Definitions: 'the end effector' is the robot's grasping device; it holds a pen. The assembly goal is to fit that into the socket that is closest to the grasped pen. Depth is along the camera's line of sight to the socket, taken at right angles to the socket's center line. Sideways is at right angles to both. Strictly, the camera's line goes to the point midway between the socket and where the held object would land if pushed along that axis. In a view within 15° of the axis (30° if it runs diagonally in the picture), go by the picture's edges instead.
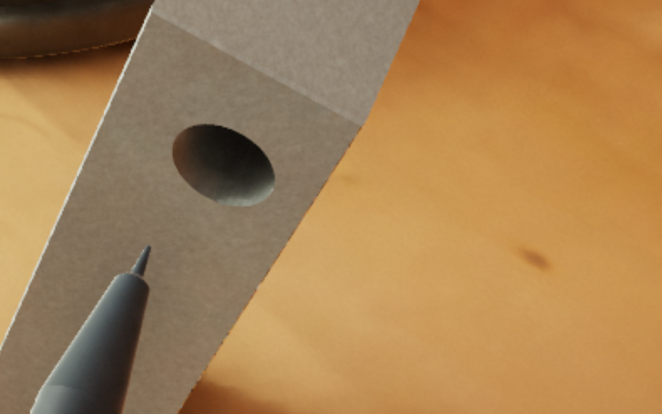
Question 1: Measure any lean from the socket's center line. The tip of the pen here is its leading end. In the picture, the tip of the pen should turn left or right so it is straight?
right
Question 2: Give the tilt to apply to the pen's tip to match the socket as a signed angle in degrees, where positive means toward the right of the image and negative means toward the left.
+5°
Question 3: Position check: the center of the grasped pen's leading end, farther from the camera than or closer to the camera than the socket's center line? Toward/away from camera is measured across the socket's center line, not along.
Closer
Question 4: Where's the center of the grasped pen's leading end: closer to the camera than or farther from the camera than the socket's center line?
Closer
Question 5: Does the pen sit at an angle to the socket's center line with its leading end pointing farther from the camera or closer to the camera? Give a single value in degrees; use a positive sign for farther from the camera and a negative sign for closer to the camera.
-10
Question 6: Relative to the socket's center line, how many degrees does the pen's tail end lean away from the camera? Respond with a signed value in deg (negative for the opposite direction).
10
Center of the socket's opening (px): (222, 166)
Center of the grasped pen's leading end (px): (149, 245)
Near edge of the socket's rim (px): (240, 133)
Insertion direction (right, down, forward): [0.34, -0.60, 0.72]
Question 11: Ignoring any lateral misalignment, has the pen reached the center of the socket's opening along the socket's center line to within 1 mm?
No
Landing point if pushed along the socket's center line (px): (204, 146)
